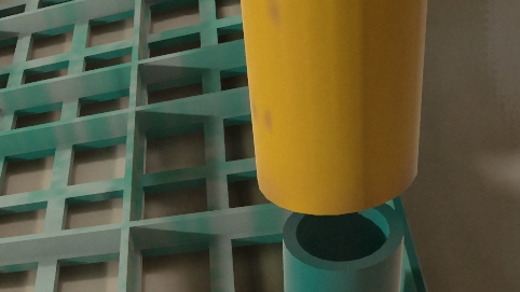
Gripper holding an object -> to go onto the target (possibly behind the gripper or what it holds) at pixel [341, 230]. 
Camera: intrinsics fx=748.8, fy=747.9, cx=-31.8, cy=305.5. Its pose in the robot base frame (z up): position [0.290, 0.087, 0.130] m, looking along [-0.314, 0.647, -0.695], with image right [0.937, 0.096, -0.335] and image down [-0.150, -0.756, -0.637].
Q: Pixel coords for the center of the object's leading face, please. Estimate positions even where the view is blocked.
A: (334, 171)
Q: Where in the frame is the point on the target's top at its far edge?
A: (341, 193)
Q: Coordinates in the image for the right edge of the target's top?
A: (405, 228)
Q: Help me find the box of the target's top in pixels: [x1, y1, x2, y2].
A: [283, 193, 404, 270]
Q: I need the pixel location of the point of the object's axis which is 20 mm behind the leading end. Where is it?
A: (331, 32)
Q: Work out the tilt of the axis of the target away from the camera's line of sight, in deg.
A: 45°
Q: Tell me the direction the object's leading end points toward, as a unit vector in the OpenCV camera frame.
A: [0.31, 0.73, 0.61]
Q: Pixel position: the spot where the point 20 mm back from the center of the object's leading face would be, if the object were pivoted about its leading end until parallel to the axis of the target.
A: (335, 42)
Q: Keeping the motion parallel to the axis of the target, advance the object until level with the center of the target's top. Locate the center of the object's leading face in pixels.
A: (334, 220)
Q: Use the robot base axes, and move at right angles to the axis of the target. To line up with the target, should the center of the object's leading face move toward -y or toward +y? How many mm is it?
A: -y, 2.2 mm
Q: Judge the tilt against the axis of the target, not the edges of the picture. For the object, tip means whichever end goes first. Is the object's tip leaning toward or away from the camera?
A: It's leaning toward the camera.
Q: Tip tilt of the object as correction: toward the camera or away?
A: As correction, the tip should be tilted 7° away from the camera.
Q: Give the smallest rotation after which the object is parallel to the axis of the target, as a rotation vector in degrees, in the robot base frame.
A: [7, 0, 0]
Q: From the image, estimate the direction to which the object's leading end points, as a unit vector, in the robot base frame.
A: [-0.01, -0.13, -0.99]
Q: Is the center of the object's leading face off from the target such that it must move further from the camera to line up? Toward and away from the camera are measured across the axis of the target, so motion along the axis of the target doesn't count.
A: No
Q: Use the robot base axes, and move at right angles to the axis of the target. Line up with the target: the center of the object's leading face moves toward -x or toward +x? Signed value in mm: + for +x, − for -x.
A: 0.5
